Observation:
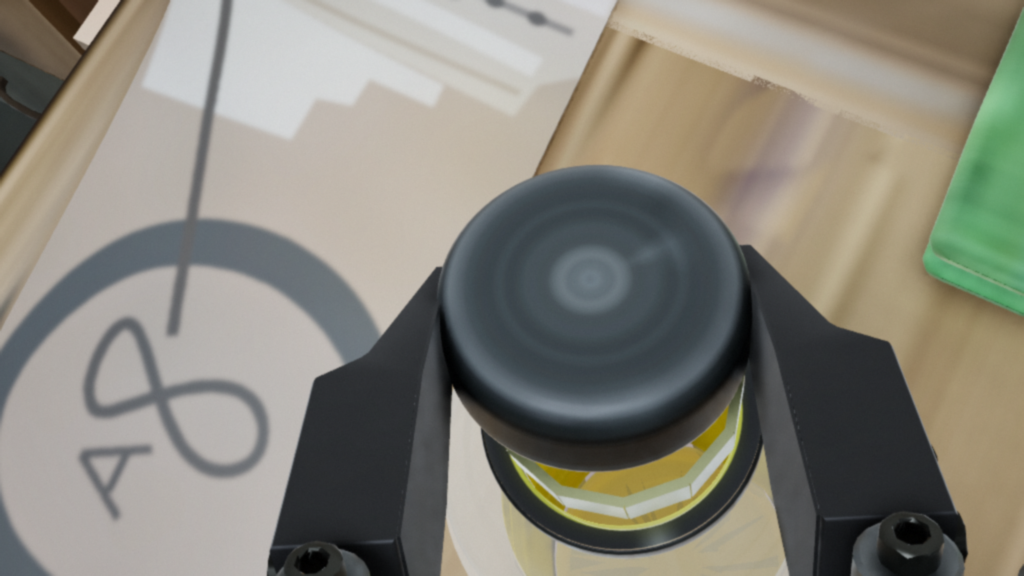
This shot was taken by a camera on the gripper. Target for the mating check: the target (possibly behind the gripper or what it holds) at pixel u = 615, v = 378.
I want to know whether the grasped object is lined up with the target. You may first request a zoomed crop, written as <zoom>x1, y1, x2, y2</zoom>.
<zoom>320, 76, 820, 576</zoom>
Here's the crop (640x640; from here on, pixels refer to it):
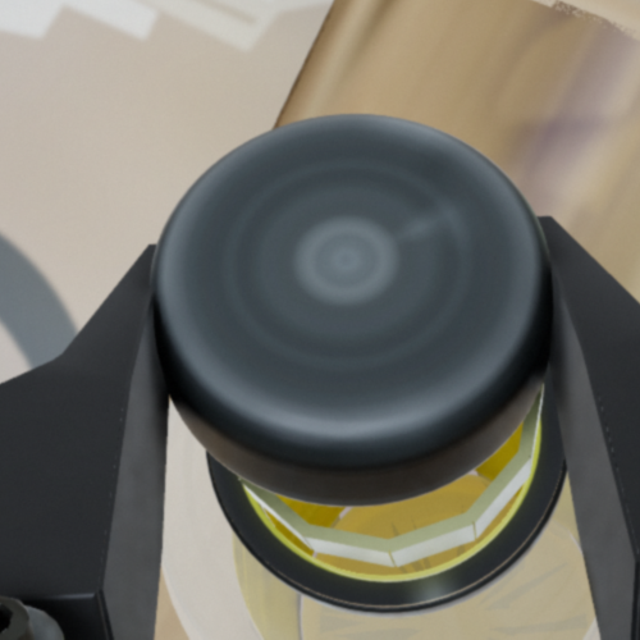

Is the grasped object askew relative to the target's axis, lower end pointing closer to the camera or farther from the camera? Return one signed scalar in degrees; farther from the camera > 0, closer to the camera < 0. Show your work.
Lower end at (352, 327)
10 mm back along its center line: (347, 278)
If it were straight, that would be at (343, 297)
The difference has a component of 17.5 px farther from the camera
At about 9.5 px/mm, that's 17.5 / 9.5 = 1.8 mm
Its top leans asin(1.8 / 10) = 10° that way, so its lower end points closer to the camera
Final answer: -10

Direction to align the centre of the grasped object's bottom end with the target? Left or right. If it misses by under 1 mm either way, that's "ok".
ok

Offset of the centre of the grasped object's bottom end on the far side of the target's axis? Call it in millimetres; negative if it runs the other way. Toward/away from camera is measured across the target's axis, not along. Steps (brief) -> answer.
Lower end at (352, 327), target at (377, 387)
Gap along the axis ≈ 5.3 mm
Pushed straight on, it lands at (357, 342)
Its miss has a component of 49.0 px farther from the camera
Scale that way ≈ 8.93 px/mm
Offset = 49.0 / 8.93 = 5.5 mm
Final answer: 5.5

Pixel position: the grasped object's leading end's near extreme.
(410, 501)

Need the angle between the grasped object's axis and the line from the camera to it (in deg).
29

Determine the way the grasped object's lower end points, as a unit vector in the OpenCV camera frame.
[0.11, 0.52, 0.85]
